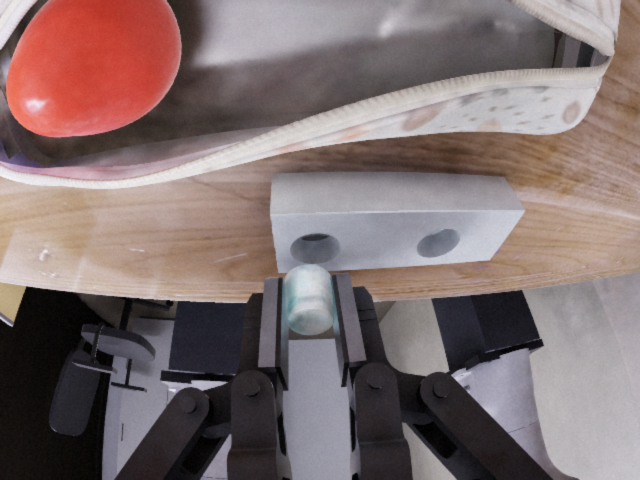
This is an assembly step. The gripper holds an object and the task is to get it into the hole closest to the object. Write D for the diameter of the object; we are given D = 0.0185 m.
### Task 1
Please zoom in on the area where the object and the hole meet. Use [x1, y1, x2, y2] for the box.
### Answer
[250, 210, 390, 350]
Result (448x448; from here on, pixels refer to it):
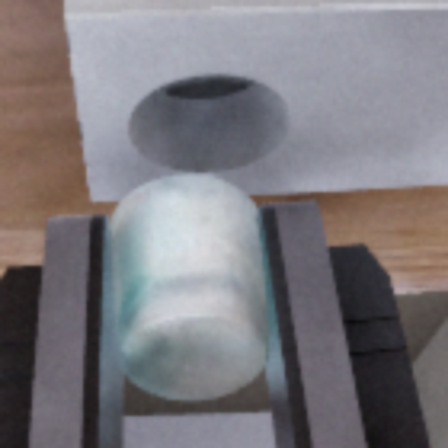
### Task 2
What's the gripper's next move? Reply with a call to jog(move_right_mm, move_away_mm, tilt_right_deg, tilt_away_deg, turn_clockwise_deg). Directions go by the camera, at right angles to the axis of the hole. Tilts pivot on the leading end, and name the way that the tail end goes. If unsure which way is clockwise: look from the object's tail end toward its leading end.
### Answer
jog(3.8, -7.9, -1, 14, 0)
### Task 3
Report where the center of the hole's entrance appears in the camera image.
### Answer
(209, 127)
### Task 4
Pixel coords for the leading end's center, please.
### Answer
(185, 230)
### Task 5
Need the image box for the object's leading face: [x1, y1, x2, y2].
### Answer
[109, 174, 260, 280]
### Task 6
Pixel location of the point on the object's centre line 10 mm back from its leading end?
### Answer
(189, 292)
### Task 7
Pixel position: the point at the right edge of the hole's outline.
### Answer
(291, 121)
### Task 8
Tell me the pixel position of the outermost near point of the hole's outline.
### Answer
(207, 75)
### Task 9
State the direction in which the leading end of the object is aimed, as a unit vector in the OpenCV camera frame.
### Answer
[-0.08, -0.61, 0.79]
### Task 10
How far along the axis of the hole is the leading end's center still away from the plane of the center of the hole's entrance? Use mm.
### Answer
10 mm
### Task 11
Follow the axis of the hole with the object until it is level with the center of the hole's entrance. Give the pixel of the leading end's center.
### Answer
(181, 165)
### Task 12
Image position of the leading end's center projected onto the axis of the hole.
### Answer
(215, 193)
